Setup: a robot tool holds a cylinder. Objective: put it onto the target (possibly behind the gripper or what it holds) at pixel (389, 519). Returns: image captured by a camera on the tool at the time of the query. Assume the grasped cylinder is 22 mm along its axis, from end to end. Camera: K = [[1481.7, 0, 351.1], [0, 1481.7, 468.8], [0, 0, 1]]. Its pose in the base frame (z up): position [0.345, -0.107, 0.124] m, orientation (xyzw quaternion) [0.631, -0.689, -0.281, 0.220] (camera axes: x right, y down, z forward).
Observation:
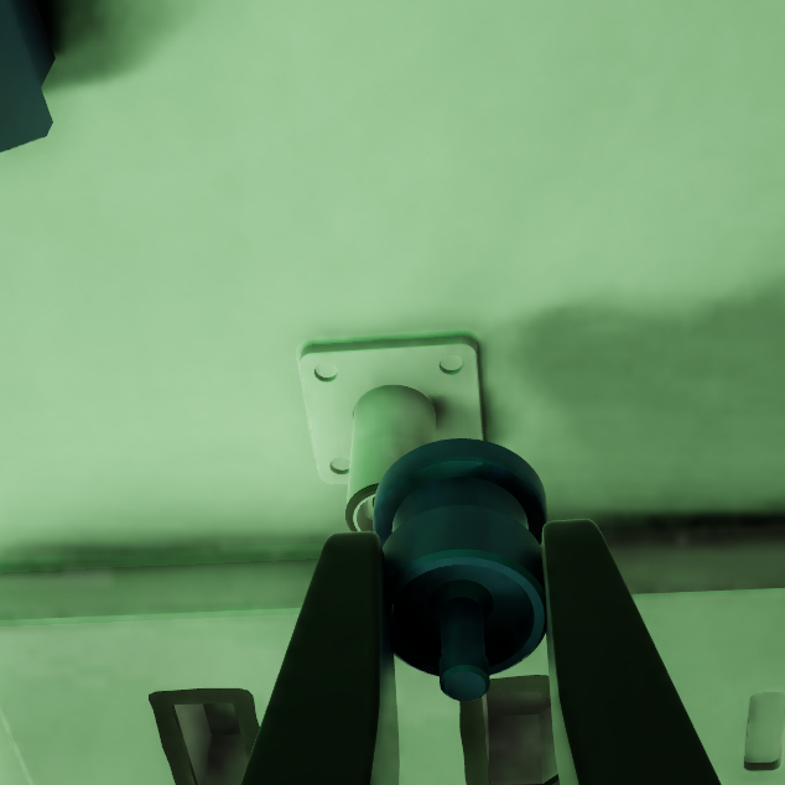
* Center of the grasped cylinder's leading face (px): [459, 503]
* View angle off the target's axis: 44 deg
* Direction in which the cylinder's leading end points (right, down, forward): [0.05, -0.59, 0.81]
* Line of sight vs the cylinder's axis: 37 deg
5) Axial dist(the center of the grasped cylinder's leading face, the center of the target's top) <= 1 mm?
No
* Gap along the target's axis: 7.2 mm
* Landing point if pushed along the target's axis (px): [459, 448]
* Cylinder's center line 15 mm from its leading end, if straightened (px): [460, 634]
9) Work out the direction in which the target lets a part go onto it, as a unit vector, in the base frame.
[0.00, 0.00, -1.00]
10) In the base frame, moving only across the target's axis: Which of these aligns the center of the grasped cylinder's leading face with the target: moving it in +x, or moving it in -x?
-x
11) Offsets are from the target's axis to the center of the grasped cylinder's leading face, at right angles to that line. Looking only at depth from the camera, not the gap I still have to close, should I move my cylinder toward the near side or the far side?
Toward the far side.
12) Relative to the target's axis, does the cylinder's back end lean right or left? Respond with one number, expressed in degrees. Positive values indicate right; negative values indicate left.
0
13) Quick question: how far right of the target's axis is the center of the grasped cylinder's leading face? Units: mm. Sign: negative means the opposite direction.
6.3
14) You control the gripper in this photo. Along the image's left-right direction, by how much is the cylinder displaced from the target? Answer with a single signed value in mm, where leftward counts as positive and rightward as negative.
-6.3 mm
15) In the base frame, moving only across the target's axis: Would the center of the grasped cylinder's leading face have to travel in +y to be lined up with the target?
Yes
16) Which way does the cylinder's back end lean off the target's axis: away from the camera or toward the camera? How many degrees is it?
6 deg toward
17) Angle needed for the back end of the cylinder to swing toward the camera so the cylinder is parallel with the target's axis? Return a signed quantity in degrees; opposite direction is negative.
-6
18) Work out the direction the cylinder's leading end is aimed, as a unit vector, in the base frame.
[-0.10, 0.02, -0.99]
